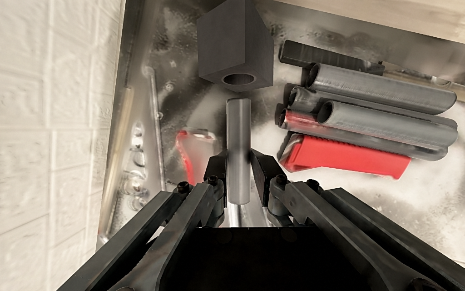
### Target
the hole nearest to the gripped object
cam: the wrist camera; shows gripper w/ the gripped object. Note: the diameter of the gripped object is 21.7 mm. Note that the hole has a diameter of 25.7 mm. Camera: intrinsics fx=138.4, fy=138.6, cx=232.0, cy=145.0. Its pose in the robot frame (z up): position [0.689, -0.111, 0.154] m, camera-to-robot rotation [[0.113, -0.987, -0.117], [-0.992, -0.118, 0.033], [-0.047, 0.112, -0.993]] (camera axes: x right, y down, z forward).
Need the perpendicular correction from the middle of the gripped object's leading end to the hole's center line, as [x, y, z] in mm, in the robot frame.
[0.0, -0.3, 6.2]
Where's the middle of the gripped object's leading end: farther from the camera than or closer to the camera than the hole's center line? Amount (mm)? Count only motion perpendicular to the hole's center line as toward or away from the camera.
Unclear from this view: somewhere between 1.0 mm farther and 12.0 mm farther. A closer look or another angle would help.
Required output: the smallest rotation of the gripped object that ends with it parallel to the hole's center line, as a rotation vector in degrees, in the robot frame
[0, -1, 0]
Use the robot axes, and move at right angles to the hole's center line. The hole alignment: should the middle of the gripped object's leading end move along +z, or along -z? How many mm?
Hard to tell from this view: somewhere between 2.0 mm -z and 9.0 mm +z. A closer look or another angle would help.
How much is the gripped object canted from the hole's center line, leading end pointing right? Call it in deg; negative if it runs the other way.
0.4
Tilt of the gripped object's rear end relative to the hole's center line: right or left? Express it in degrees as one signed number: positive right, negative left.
-0.4
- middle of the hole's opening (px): (238, 79)
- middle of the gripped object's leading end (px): (238, 100)
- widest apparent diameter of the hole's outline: 31 px
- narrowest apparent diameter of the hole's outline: 11 px
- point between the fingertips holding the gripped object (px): (238, 150)
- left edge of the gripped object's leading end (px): (226, 101)
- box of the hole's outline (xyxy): [223, 73, 254, 84]
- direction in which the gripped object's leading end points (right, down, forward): [-0.01, -1.00, -0.09]
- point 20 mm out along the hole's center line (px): (238, 104)
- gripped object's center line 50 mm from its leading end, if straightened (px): (239, 155)
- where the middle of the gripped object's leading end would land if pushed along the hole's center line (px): (238, 82)
